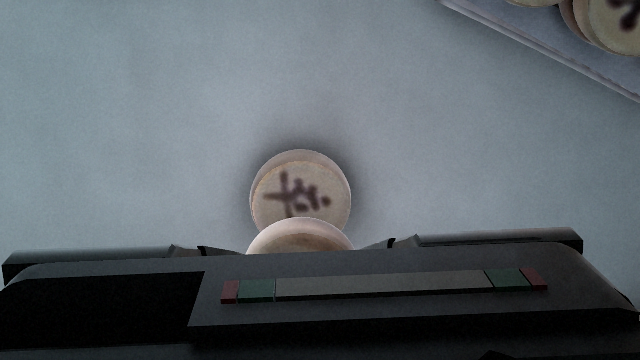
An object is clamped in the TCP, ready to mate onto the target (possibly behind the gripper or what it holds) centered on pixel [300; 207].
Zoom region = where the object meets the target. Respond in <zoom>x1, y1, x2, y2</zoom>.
<zoom>160, 110, 410, 360</zoom>
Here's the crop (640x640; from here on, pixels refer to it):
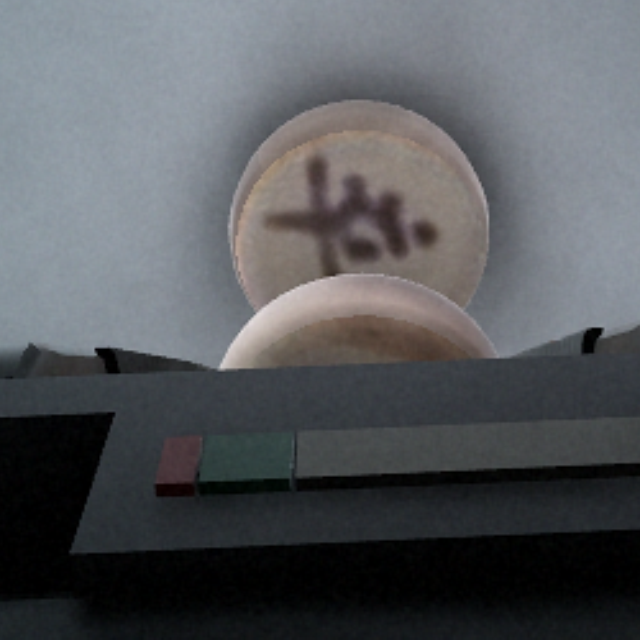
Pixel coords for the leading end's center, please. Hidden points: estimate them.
(361, 403)
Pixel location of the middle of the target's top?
(360, 249)
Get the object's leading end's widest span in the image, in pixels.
293 px
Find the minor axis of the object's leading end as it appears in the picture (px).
264 px
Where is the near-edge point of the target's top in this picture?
(355, 128)
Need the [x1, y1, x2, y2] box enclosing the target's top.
[232, 130, 487, 363]
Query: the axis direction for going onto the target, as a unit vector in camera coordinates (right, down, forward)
[-0.04, -0.35, 0.94]
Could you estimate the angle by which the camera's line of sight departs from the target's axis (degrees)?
23 degrees
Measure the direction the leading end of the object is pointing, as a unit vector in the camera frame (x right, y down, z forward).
[-0.03, -0.33, 0.94]
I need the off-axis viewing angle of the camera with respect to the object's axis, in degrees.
26 degrees
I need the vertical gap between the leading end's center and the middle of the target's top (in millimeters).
26.4 mm
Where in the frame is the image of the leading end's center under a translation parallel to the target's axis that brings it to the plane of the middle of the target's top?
(356, 285)
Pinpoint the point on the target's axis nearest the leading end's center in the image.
(365, 364)
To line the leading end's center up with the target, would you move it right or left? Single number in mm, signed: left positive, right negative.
-0.5
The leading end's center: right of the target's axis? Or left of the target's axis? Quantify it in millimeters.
left, 0.5 mm
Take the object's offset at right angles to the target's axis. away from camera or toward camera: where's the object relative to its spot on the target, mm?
away from camera, 3.9 mm
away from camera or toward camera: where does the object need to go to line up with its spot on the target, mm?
toward camera, 3.9 mm
